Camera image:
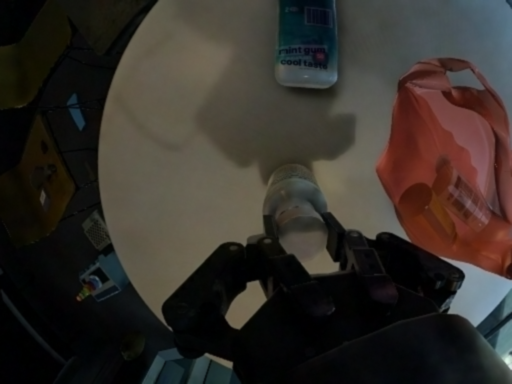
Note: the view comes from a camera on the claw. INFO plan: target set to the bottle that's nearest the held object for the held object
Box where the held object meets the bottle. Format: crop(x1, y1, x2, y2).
crop(250, 170, 350, 270)
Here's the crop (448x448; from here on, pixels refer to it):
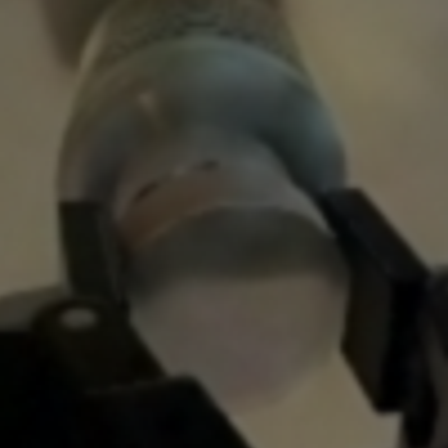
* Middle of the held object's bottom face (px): [215, 276]
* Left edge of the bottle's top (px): [116, 257]
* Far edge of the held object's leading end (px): [224, 371]
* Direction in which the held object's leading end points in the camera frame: [-0.03, -0.35, 0.94]
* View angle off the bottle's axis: 28°
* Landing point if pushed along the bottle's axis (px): [213, 255]
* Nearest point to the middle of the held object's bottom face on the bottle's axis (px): [210, 268]
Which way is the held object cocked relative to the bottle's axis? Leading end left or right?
Left
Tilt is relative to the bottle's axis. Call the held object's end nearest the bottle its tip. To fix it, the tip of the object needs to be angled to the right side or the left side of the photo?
It needs to be angled to the right side.
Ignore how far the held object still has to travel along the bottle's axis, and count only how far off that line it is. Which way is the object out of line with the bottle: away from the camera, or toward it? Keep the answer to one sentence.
It is out of line away from the camera.
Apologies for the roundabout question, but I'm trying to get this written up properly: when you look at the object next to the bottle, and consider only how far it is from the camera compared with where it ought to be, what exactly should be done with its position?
Move it closer to the camera
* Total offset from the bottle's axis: 1.8 mm
